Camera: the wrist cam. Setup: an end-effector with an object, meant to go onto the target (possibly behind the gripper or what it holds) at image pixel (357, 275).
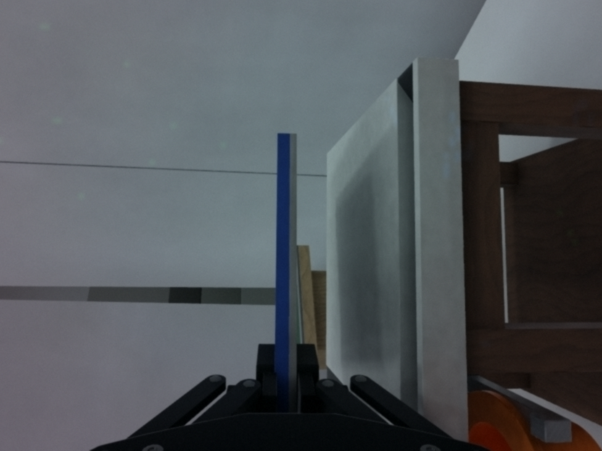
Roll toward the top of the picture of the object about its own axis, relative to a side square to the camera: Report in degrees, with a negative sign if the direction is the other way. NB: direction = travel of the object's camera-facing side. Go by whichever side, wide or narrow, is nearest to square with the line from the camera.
6
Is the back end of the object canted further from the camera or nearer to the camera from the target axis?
further
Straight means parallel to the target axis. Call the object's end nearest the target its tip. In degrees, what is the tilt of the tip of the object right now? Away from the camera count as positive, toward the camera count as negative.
-6°
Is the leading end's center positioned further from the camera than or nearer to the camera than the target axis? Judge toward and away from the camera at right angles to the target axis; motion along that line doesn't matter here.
nearer
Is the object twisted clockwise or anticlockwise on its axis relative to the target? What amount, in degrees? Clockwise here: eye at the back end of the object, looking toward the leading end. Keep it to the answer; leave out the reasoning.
anticlockwise, 10°
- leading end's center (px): (291, 289)
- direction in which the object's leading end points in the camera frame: [1.00, 0.01, 0.03]
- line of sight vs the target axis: 74°
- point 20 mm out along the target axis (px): (314, 275)
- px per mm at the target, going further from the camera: 0.6
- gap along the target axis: 31.3 mm
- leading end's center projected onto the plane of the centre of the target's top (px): (361, 289)
